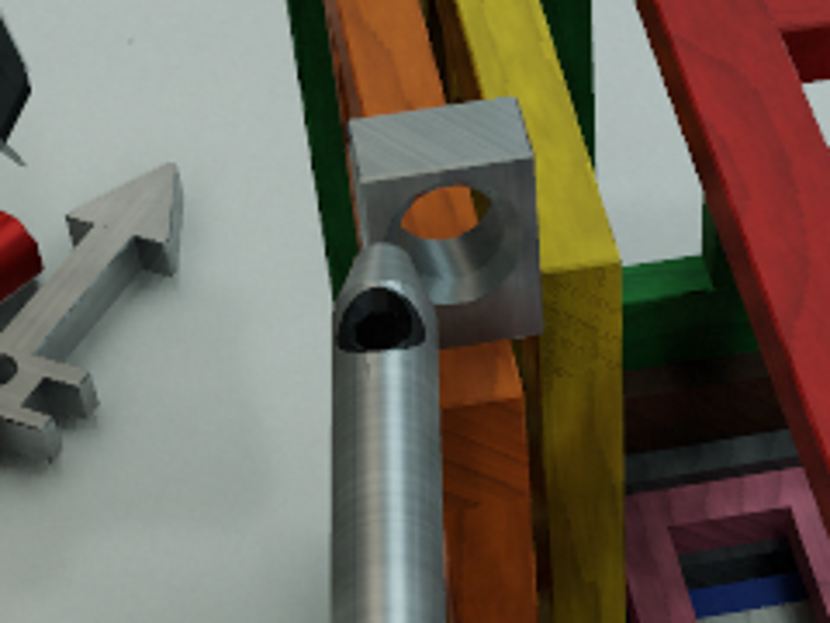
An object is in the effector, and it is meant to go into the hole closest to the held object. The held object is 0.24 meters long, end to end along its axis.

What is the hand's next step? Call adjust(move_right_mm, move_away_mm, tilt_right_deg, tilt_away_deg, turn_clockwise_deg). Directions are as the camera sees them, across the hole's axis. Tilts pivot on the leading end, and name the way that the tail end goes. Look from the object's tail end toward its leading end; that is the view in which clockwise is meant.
adjust(5.8, 5.2, 9, -4, 0)
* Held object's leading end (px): (383, 264)
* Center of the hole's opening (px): (454, 243)
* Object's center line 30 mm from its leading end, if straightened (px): (444, 536)
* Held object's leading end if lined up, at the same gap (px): (468, 301)
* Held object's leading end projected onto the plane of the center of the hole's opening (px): (370, 205)
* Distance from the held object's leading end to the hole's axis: 8 mm
